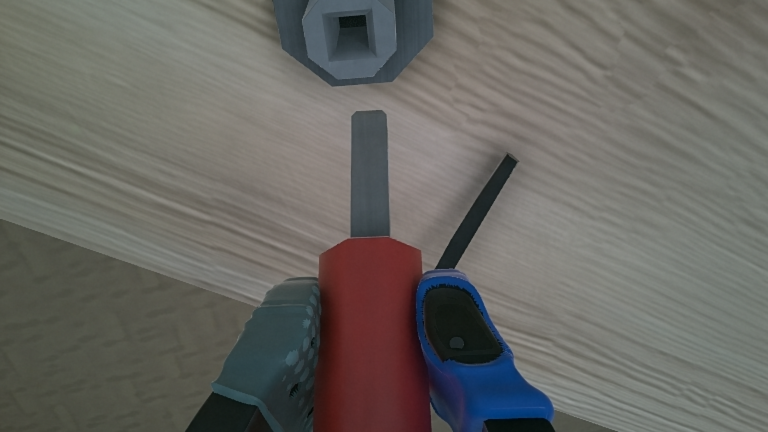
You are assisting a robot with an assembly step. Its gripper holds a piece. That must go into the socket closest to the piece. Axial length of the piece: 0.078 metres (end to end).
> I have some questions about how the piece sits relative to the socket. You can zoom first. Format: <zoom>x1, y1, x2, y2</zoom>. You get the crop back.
<zoom>230, 0, 500, 270</zoom>
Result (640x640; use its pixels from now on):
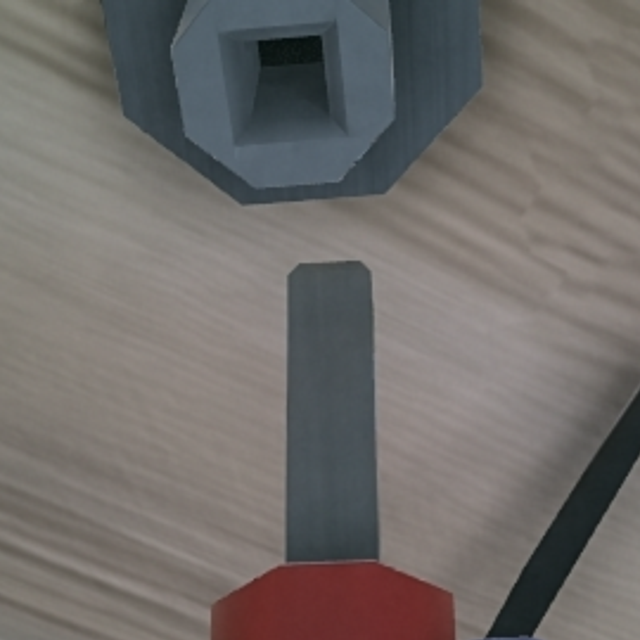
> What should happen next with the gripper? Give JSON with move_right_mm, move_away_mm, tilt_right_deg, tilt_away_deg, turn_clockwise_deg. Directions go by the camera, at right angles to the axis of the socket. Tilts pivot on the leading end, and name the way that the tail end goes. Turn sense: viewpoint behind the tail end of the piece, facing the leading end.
{"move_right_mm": -6.8, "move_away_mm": -4.4, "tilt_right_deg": -4, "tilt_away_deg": -23, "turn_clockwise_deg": -2}
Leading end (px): x=331, y=280
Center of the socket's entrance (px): x=284, y=85
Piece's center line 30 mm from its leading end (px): x=334, y=566
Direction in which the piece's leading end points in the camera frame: [-0.02, -0.87, 0.50]
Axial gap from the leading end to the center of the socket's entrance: 3.65 cm
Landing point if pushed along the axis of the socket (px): x=340, y=130
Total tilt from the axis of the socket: 23°
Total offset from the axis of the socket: 0.81 cm
